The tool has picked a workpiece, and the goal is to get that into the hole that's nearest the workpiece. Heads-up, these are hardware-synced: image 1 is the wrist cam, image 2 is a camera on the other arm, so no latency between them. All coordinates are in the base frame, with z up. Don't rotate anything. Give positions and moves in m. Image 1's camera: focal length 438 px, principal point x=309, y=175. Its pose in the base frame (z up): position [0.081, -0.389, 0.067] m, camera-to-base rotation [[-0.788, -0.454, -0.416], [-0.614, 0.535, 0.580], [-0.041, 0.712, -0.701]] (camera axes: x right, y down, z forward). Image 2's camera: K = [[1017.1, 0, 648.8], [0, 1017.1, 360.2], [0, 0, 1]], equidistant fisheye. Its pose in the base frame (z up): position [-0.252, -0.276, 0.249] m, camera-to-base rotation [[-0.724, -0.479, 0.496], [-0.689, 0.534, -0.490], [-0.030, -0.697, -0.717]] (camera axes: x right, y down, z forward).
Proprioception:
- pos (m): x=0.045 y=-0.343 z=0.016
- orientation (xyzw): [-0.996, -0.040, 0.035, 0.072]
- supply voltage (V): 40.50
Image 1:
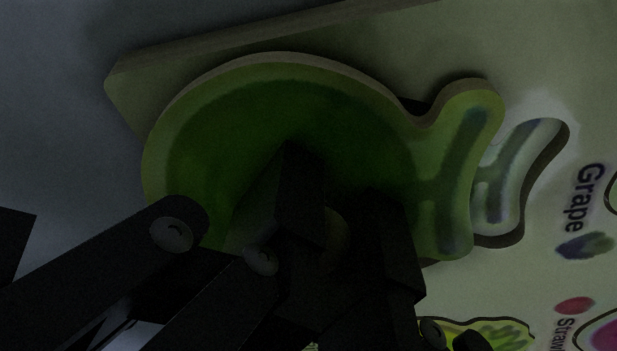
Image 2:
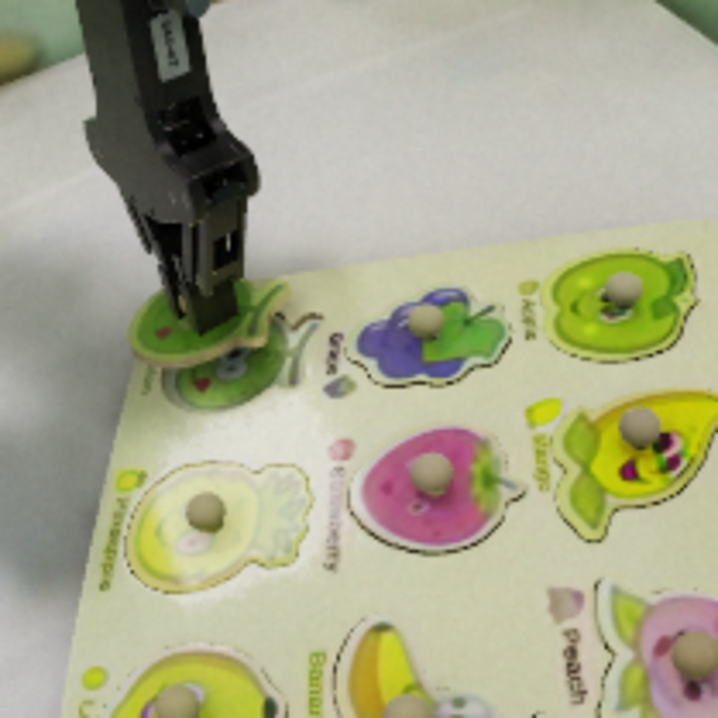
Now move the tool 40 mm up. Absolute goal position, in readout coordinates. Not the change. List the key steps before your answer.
Now at x=0.045 y=-0.343 z=0.016
Move by x=0.000 y=0.000 z=0.040
x: 0.045 + 0.000 = 0.045
y: -0.343 + 0.000 = -0.343
z: 0.016 + 0.040 = 0.056
Answer: x=0.045 y=-0.343 z=0.056
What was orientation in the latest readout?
[-0.996, -0.040, 0.035, 0.072]
